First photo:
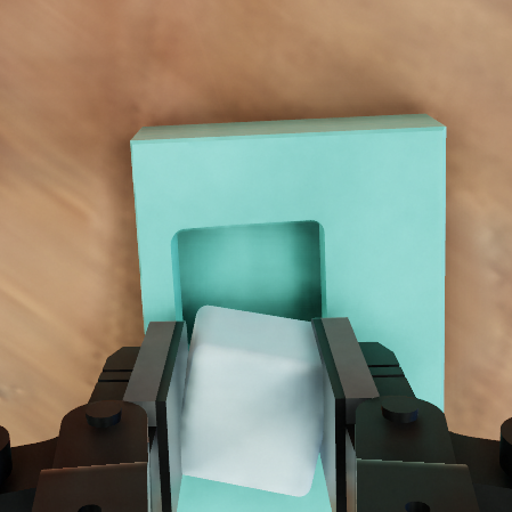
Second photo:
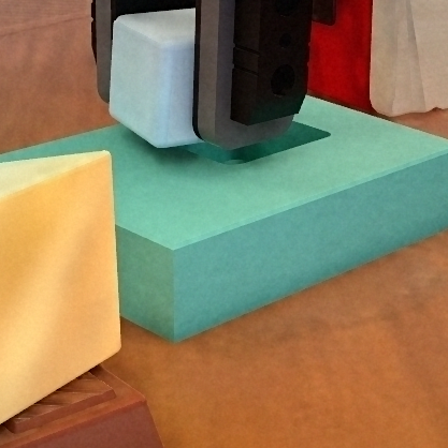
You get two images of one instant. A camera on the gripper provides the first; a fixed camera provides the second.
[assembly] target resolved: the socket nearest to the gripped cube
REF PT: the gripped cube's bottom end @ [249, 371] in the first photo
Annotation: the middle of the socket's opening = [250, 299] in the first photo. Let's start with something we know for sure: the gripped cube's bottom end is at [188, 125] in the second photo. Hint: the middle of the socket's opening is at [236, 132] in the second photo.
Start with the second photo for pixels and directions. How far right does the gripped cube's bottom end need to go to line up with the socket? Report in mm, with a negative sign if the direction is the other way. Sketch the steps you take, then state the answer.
Leading end at [188, 125], socket at [236, 132]
Gap along the axis ≈ 4.4 mm
Pushed straight in, it lands at [188, 145]
Its miss has a component of 48.2 px left
Scale that way ≈ 4.7 px/mm
Offset = 48.2 / 4.7 = 10.3 mm
=> 10.3
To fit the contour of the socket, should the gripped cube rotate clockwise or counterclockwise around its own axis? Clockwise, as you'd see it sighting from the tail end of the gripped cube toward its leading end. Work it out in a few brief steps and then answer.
Across its leading end, its midline runs from [130, 133] to [242, 117]
Matched to the socket, that would run from [139, 137] to [233, 113]
So it's rolled about 14° clockwise
=> counterclockwise
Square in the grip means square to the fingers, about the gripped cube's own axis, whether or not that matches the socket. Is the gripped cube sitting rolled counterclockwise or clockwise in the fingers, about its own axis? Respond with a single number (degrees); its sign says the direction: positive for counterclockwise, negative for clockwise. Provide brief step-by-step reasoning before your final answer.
Across its leading end, its midline runs from [130, 133] to [242, 117]
Square in the fingers, that would run from [138, 137] to [234, 113]
So it's rolled about 14° clockwise
=> -14
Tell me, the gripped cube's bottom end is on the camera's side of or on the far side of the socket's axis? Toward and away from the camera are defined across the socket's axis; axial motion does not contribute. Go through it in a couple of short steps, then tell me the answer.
The second photo: leading end at [188, 125], socket at [236, 132]
The first photo: leading end at [249, 371], socket at [250, 299]
Let g be the gap along the axis, d the offset away from the second photo's camera, and s the offset to the right in the second photo
s ≈ -10.3 mm
In the second photo it looks 1.4 mm out along the axis: 0.95 g + 0.32 d + 0.01 s = 1.4
In the first photo it looks -0.2 mm across the axis (right is positive): -0.77 d + 0.64 s = -0.2
Solving: g = 4.4 mm, d = -8.3 mm
=> camera's side
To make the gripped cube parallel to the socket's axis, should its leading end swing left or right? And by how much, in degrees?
right, 1°
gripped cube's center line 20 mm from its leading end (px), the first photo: [249, 420]
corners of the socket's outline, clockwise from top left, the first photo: [169, 225], [324, 219], [328, 370], [179, 374]
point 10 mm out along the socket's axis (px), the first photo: [250, 318]
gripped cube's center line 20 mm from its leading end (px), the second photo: [188, 32]
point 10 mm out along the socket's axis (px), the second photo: [236, 88]
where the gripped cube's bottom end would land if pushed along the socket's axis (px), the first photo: [249, 361]
